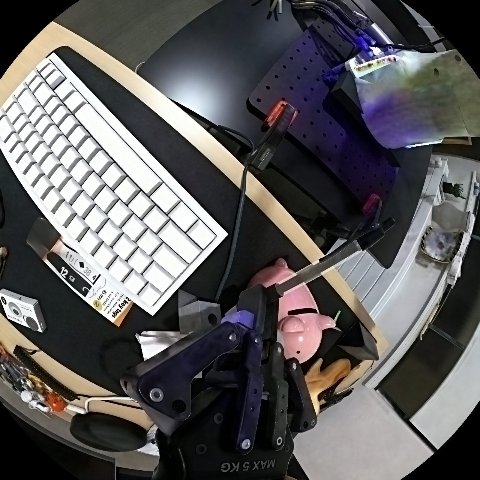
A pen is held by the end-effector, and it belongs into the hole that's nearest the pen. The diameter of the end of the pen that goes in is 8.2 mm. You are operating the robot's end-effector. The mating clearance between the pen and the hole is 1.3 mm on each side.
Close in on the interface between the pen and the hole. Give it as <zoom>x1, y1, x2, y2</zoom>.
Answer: <zoom>170, 290, 270, 390</zoom>
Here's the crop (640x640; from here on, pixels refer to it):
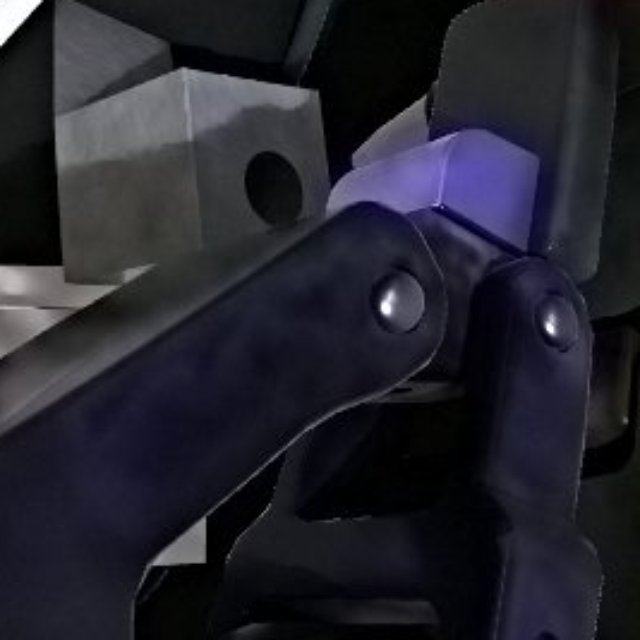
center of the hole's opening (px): (274, 188)
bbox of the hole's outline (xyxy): [244, 150, 303, 226]
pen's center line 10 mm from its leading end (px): (414, 139)
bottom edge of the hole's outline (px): (286, 226)
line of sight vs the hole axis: 45°
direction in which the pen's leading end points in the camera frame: [-0.71, 0.53, 0.47]
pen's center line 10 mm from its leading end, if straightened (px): (418, 145)
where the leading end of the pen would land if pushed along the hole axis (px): (286, 186)

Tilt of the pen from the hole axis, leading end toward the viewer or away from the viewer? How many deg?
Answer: 2° away

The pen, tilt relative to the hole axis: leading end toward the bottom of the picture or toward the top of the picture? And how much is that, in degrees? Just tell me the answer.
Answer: 5° down

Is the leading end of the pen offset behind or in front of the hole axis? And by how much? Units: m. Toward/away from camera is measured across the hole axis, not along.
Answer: 0.002 m behind

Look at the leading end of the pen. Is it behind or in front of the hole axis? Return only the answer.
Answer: behind
